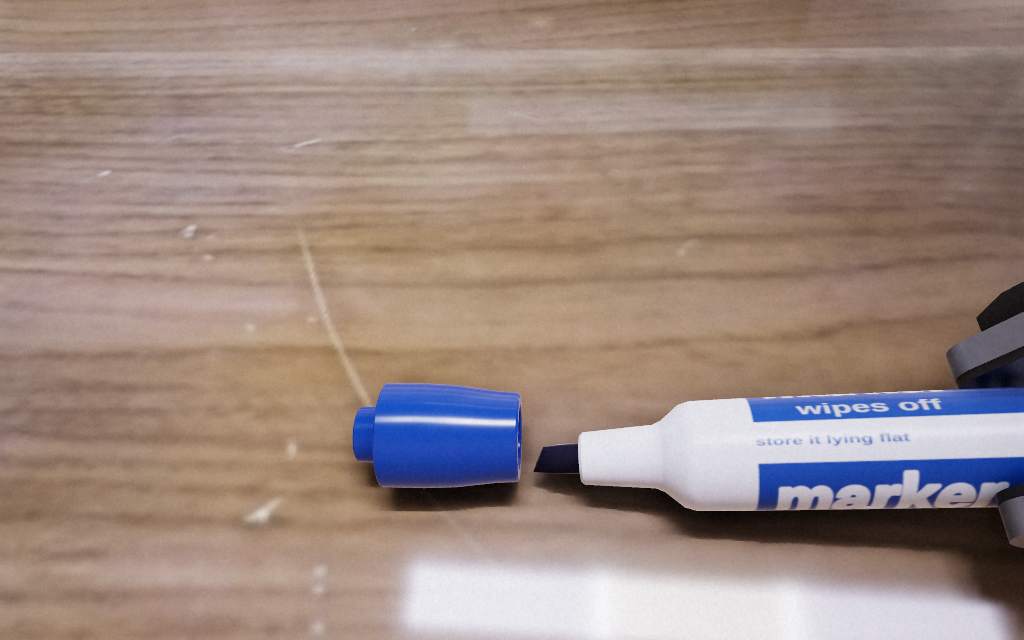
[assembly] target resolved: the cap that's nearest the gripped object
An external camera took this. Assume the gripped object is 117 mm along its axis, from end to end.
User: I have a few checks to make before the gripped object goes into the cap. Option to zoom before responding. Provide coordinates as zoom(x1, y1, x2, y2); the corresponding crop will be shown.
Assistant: zoom(480, 310, 720, 550)
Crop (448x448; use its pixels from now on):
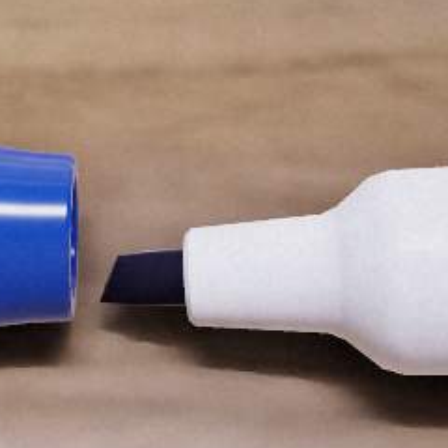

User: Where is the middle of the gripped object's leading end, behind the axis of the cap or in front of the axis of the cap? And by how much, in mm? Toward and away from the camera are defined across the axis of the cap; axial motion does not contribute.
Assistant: Can't tell exactly from this view: somewhere between 1 mm in front and 11 mm behind. A closer look or another angle would help.

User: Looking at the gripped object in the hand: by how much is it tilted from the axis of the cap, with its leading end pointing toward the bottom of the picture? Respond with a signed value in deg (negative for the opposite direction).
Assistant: 3

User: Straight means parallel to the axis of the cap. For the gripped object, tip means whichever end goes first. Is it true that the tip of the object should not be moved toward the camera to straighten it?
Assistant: No

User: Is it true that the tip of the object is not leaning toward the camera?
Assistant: Yes

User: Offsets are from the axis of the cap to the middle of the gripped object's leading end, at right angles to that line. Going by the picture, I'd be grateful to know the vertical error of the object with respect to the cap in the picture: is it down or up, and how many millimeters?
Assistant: Down, 5 mm

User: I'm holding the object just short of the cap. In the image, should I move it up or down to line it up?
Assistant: up
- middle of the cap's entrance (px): (74, 236)
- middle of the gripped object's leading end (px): (96, 288)
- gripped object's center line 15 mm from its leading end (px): (258, 283)
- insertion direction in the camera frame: [-1.00, -0.01, 0.07]
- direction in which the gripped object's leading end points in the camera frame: [-0.98, 0.06, 0.18]
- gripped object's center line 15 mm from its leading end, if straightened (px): (258, 291)
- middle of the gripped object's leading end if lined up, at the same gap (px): (96, 237)
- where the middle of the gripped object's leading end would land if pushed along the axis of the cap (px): (74, 287)
